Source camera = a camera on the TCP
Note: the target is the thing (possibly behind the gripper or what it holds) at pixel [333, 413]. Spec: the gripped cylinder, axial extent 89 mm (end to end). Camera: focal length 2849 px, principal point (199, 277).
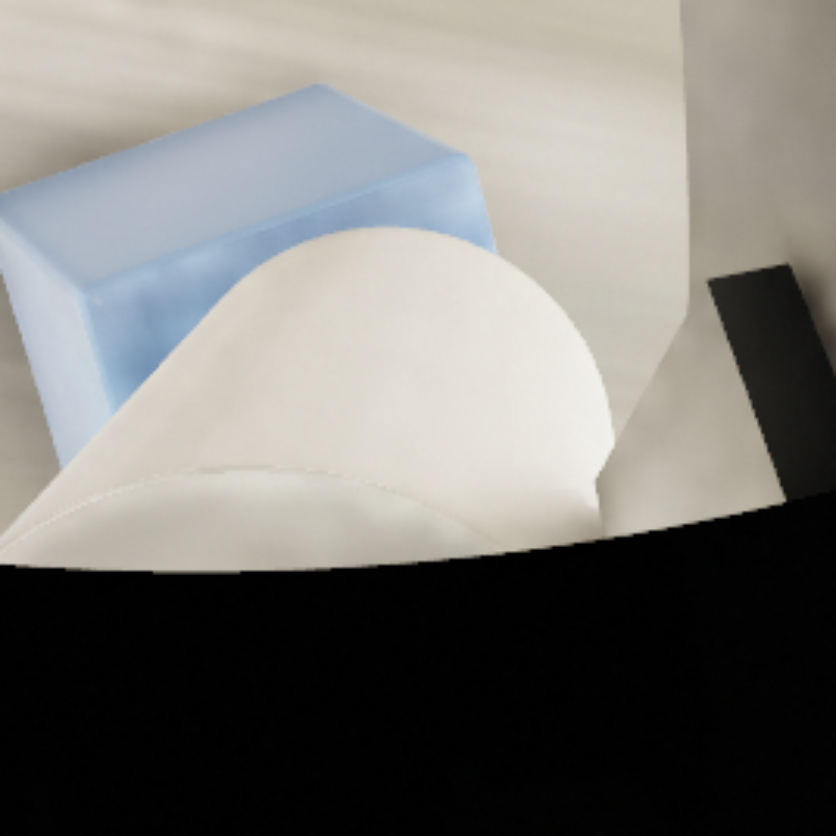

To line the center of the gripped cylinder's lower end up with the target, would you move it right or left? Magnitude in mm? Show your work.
Leading end at (387, 448), target at (333, 413)
Gap along the axis ≈ 9.9 mm
Pushed straight on, it lands at (335, 406)
Its miss has a component of 1.6 px right
Scale that way ≈ 13.78 px/mm
Offset = 1.6 / 13.78 = 0.1 mm
Answer: 0.1 mm left
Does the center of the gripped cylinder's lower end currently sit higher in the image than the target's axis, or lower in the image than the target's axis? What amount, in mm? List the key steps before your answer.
Leading end at (387, 448), target at (333, 413)
Gap along the axis ≈ 9.9 mm
Pushed straight on, it lands at (335, 406)
Its miss has a component of 6.7 px up in the image
Scale that way ≈ 13.98 px/mm
Offset = 6.7 / 13.98 = 0.5 mm
Answer: 0.5 mm higher
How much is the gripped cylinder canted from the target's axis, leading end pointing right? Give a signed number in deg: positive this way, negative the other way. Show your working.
Leading end at (387, 448)
30 mm back along its center line: (359, 540)
If it were straight, that would be at (582, 604)
The difference has a component of 205.8 px left
At about 16.87 px/mm, that's 205.8 / 16.87 = 12.2 mm
Its back end leans asin(12.2 / 30) = 24° that way, so its leading end points right
Answer: 24
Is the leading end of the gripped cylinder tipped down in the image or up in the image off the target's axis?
down
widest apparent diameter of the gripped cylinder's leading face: 448 px
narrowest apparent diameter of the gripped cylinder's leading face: 436 px
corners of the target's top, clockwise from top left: (78, 292), (478, 149), (569, 525), (190, 673)
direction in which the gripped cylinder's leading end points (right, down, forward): [0.12, -0.11, 0.99]
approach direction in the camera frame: [-0.30, -0.23, 0.92]
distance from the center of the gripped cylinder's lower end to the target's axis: 0.5 mm
